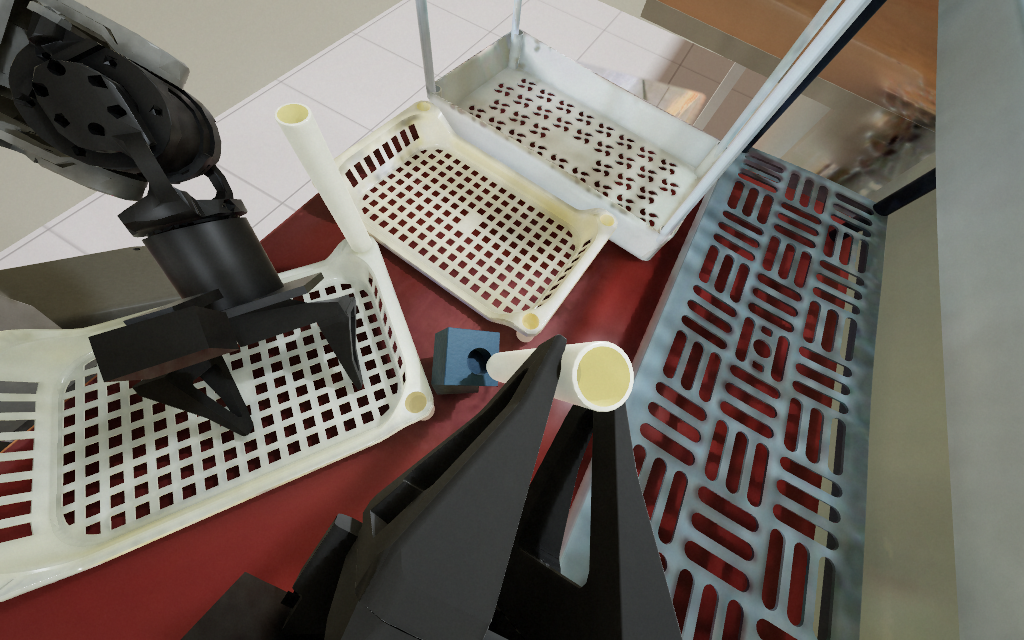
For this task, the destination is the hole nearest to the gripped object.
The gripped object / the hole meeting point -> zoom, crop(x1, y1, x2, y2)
crop(420, 300, 550, 430)
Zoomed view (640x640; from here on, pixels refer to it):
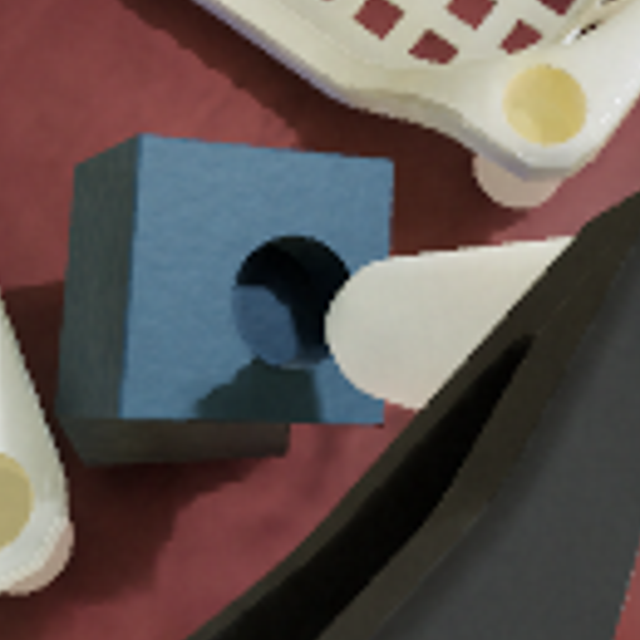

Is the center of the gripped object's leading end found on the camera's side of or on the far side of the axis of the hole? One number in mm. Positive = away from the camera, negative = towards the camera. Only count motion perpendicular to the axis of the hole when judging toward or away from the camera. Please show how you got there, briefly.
Leading end at [376, 327], hole at [295, 301]
Gap along the axis ≈ 24.3 mm
Pushed straight in, it lands at [313, 332]
Its miss has a component of 15.7 px away from the camera
Scale that way ≈ 5.96 px/mm
Offset = 15.7 / 5.96 = 2.6 mm
Answer: 2.6

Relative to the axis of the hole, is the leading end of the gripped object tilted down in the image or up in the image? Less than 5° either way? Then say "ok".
ok

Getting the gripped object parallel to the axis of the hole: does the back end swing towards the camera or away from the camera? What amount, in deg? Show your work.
If it were straight, the gripped object would be seen about 24° from end-on
It's seen about 12° from end-on
Its back end leans 24 - 12 = 12° towards the camera, so its leading end points away from the camera
Answer: away, 12°
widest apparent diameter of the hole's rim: 134 px
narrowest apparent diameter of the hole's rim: 124 px
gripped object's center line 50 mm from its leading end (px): [470, 335]
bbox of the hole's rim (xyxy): [231, 234, 356, 368]
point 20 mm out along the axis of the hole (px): [344, 295]
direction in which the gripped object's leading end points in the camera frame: [-0.26, 0.12, 0.96]
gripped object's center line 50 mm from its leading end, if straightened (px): [552, 313]
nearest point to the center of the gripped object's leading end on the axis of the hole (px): [356, 293]
